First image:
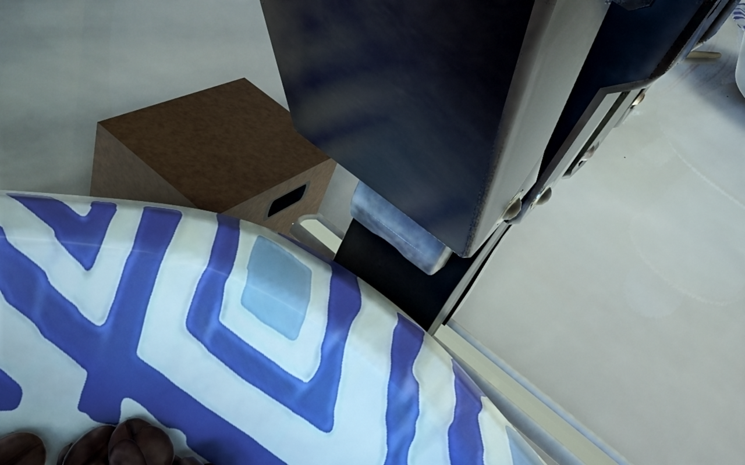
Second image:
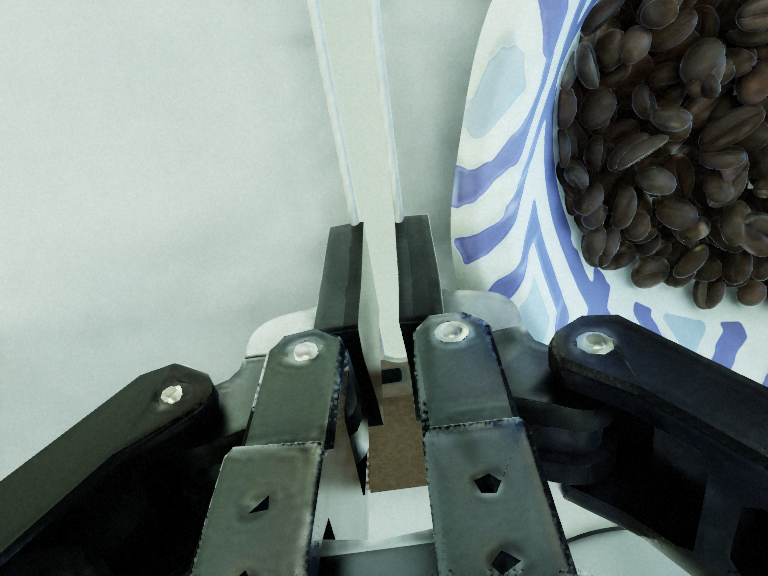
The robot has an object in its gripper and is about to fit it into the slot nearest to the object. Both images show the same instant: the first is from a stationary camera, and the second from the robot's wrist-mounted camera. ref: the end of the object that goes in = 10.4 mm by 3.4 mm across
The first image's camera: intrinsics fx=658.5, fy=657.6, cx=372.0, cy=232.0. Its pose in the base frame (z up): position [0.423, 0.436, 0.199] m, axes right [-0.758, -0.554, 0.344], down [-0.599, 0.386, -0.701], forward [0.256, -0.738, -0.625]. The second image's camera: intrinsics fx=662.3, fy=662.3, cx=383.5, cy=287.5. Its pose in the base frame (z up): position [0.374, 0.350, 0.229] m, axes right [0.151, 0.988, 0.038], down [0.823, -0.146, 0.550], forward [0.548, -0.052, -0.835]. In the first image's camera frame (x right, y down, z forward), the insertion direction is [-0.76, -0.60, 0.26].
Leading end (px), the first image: x=299, y=218
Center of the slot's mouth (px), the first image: x=287, y=200
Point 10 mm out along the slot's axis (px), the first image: x=321, y=227
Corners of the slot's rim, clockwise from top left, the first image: x=272, y=201, x=307, y=182, x=301, y=199, x=266, y=218
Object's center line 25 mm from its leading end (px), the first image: x=392, y=295
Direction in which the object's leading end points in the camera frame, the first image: [-0.75, -0.60, 0.27]
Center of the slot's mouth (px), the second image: x=377, y=377
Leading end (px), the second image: x=399, y=360
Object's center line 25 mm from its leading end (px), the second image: x=385, y=268
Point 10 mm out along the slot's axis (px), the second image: x=370, y=345
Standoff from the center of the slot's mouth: 7.7 mm
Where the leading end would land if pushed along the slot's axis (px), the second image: x=404, y=385
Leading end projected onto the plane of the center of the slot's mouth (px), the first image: x=272, y=196

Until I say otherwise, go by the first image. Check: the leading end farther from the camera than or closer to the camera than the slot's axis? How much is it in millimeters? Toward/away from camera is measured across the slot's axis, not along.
7.3 mm closer

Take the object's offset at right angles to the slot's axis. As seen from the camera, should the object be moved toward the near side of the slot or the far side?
far

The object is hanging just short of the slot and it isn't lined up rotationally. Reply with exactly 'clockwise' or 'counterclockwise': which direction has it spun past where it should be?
clockwise

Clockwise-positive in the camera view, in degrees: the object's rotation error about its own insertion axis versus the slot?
11°

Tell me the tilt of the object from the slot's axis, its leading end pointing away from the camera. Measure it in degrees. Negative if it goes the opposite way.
1

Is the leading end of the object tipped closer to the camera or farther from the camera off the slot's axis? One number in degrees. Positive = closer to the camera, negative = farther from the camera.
-1

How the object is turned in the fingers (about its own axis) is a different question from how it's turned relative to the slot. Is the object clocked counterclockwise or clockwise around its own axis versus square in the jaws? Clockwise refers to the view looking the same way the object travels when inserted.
Clockwise

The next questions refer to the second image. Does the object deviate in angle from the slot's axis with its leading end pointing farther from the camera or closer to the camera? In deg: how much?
0°

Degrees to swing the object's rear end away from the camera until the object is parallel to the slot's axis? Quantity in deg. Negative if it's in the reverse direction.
0

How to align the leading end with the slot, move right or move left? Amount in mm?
5.9 mm left

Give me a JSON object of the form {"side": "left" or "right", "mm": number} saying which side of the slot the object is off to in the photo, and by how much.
{"side": "right", "mm": 5.9}
